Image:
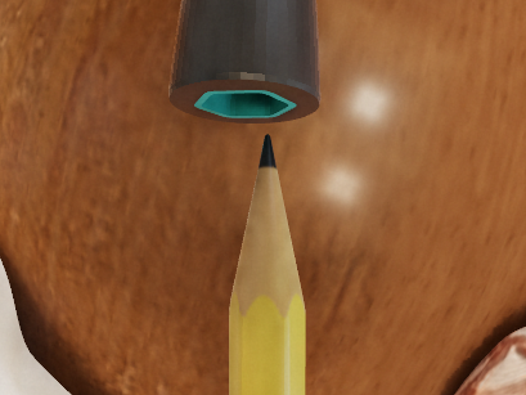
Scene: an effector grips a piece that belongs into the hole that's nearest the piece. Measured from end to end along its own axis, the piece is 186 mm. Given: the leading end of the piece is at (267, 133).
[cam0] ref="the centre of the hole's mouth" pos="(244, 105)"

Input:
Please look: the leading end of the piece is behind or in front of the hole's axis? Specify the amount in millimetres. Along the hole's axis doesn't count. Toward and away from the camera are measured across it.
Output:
1.4 mm behind

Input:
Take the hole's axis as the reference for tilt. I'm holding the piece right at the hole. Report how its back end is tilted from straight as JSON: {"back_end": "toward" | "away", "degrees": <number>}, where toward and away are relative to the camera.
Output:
{"back_end": "toward", "degrees": 10}

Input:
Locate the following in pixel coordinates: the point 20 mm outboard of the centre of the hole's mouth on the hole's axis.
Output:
(238, 284)

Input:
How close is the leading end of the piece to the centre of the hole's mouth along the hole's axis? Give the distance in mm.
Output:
2.9 mm

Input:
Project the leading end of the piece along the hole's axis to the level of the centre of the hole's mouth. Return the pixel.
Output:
(268, 110)
